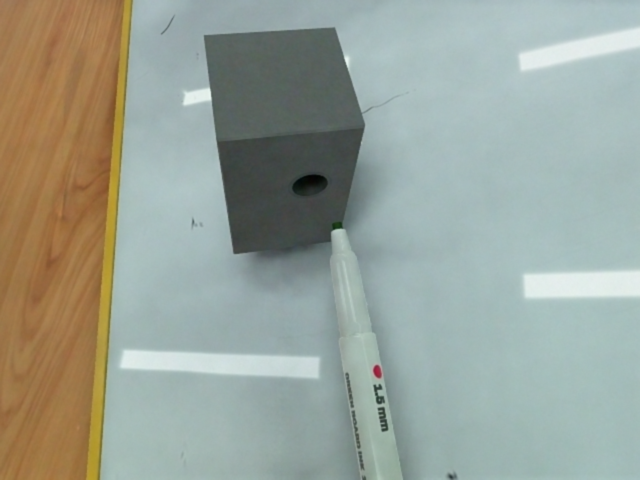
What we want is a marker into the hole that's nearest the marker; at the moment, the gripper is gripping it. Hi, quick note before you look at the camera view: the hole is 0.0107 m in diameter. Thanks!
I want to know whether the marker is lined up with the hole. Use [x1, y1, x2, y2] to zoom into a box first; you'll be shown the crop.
[200, 170, 410, 380]
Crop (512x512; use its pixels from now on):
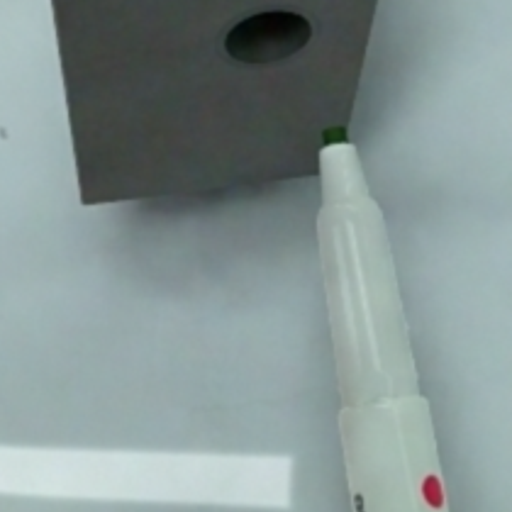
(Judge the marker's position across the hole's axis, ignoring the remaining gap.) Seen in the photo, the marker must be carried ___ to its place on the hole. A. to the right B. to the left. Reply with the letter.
B
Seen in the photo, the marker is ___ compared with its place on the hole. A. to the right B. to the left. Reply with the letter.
A
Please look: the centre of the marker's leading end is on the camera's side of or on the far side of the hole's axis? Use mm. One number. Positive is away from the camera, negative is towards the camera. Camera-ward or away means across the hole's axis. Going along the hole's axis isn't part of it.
2.2
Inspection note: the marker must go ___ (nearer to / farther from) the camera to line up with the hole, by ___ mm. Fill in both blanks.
Nearer to, 2.2 mm
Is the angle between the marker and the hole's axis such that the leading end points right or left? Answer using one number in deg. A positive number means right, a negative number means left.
3
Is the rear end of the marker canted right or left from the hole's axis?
left
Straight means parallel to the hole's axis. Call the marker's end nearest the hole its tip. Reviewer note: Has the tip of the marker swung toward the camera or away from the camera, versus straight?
The tip has swung 7° toward the camera.
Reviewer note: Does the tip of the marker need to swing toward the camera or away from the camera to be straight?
The tip needs to swing 7° away from the camera.
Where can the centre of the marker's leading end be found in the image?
[333, 131]
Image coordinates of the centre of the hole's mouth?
[268, 37]
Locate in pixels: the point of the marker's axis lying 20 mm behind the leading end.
[362, 294]
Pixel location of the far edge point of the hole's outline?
[274, 61]
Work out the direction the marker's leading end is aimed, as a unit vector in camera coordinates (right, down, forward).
[-0.15, -0.92, 0.35]
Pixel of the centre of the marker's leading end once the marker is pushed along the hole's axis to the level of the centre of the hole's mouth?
[311, 38]
